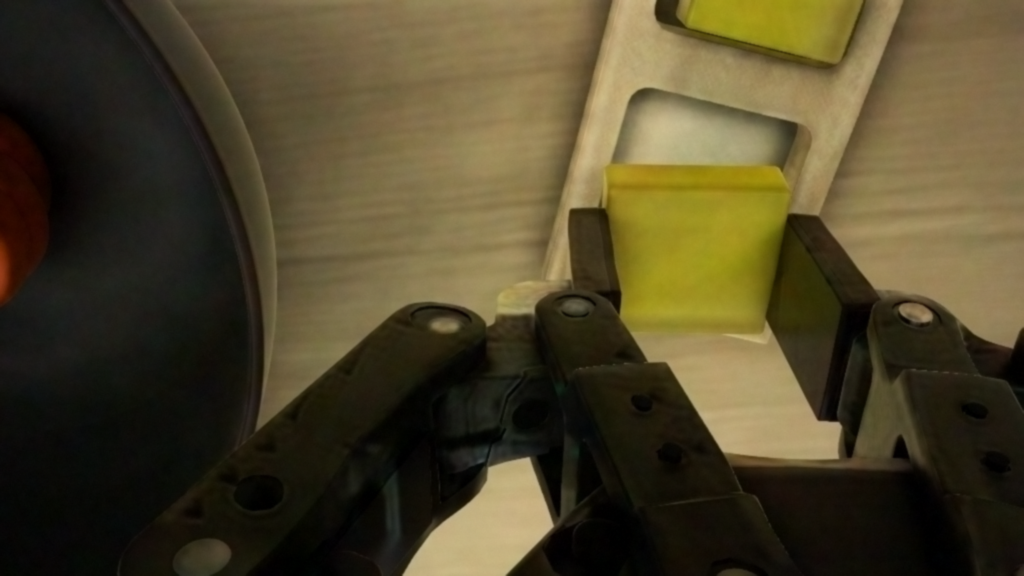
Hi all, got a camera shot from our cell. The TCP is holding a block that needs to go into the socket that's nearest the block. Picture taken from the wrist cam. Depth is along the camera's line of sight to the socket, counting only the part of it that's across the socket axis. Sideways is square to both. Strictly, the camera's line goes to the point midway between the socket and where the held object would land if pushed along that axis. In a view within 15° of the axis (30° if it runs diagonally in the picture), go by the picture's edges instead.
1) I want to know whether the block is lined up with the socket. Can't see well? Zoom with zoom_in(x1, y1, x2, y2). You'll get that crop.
zoom_in(420, 0, 890, 470)
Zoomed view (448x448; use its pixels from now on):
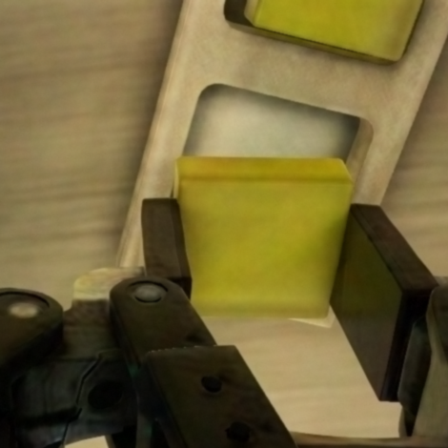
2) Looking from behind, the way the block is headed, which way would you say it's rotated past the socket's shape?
Counterclockwise.
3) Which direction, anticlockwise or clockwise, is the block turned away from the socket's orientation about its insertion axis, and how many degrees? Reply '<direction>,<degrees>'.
anticlockwise,12
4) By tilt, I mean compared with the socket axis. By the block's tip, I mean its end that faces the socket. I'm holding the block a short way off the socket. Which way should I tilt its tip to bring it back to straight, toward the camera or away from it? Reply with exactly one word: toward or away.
away
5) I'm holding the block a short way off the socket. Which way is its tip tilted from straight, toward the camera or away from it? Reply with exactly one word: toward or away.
toward
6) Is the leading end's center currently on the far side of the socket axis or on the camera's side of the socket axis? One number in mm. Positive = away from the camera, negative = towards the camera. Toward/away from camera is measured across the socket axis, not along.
0.0
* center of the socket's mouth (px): (263, 184)
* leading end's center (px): (250, 225)
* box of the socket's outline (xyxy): [156, 78, 379, 281]
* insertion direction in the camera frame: [0.05, -0.40, 0.91]
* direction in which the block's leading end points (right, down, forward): [0.02, -0.56, 0.83]
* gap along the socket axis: 20.2 mm
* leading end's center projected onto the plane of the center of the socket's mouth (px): (239, 194)
